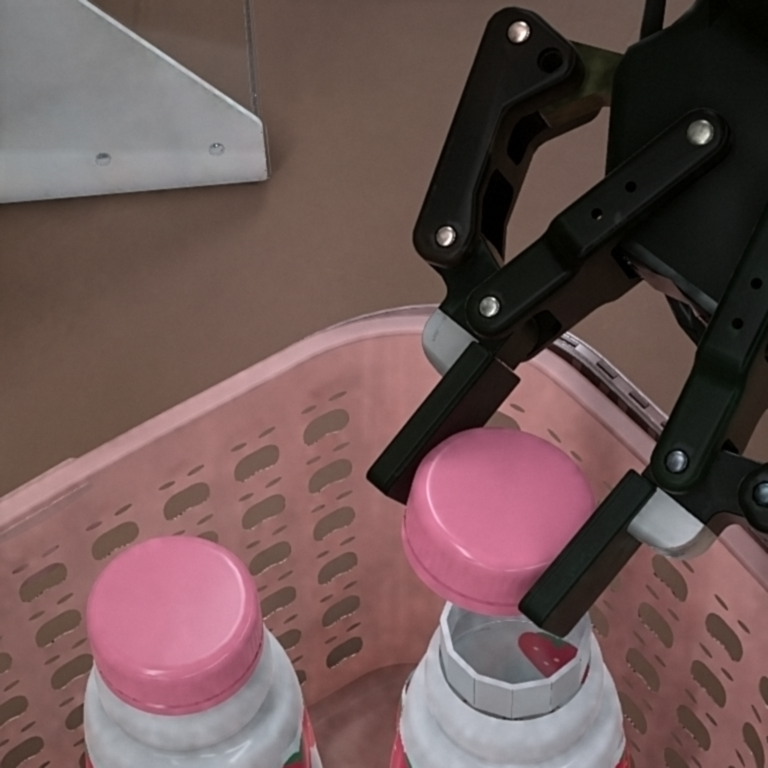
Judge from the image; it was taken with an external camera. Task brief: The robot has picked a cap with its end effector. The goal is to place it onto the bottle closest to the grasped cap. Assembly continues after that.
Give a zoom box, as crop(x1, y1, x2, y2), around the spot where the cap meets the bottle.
crop(250, 330, 670, 750)
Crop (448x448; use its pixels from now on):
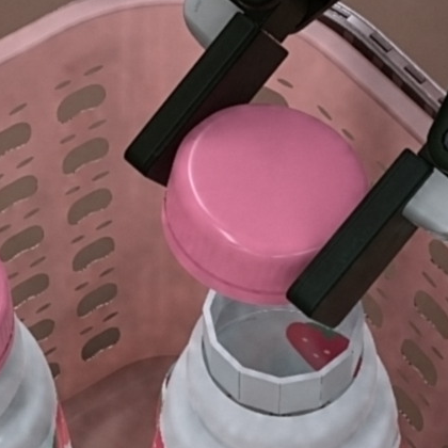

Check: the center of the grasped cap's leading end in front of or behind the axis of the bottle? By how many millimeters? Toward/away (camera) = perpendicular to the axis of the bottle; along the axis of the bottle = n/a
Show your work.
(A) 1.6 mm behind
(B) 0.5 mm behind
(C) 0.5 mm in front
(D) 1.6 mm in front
Leading end at (259, 224), bottle at (283, 312)
Gap along the axis ≈ 31.9 mm
Pushed straight on, it lands at (257, 304)
Its miss has a component of 6.6 px away from the viewer
Scale that way ≈ 4.05 px/mm
Offset = 6.6 / 4.05 = 1.6 mm
So: A

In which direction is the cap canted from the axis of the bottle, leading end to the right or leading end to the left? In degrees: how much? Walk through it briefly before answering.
Leading end at (259, 224)
10 mm back along its center line: (268, 194)
If it were straight, that would be at (260, 197)
The difference has a component of 8.0 px to the right
At about 5.01 px/mm, that's 8.0 / 5.01 = 1.6 mm
Its top leans asin(1.6 / 10) = 9° that way, so its leading end points to the left
So: left, 9°

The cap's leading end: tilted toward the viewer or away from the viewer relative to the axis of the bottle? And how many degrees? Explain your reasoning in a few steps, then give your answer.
If it were straight, the cap would be seen about 33° from end-on
It's seen about 39° from end-on
Its top leans 39 - 33 = 6° away from the viewer, so its leading end points toward the viewer
So: toward, 6°

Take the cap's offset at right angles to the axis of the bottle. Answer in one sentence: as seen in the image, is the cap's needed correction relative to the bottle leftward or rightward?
Its needed correction is rightward.
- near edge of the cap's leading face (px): (257, 304)
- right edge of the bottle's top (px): (364, 316)
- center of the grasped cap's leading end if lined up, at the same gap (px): (287, 232)
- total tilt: 11°
